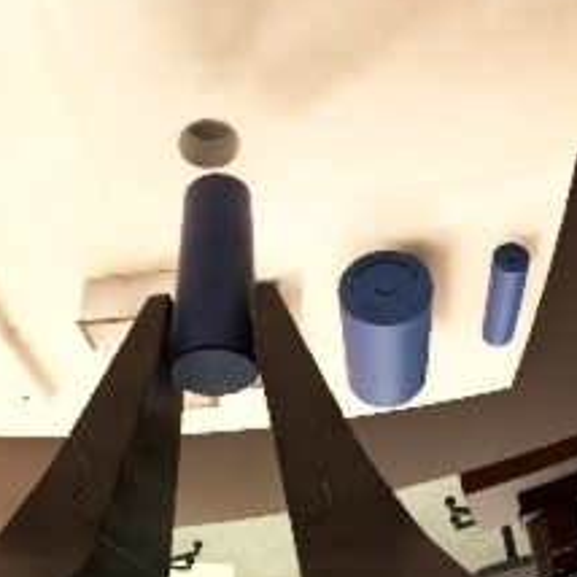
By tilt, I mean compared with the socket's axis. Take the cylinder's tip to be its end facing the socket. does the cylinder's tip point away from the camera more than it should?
yes
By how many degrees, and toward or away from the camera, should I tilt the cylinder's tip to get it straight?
2 degrees, toward the camera.
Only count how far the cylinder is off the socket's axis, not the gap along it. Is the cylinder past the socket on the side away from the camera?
No
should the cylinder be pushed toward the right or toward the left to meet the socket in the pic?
toward the left
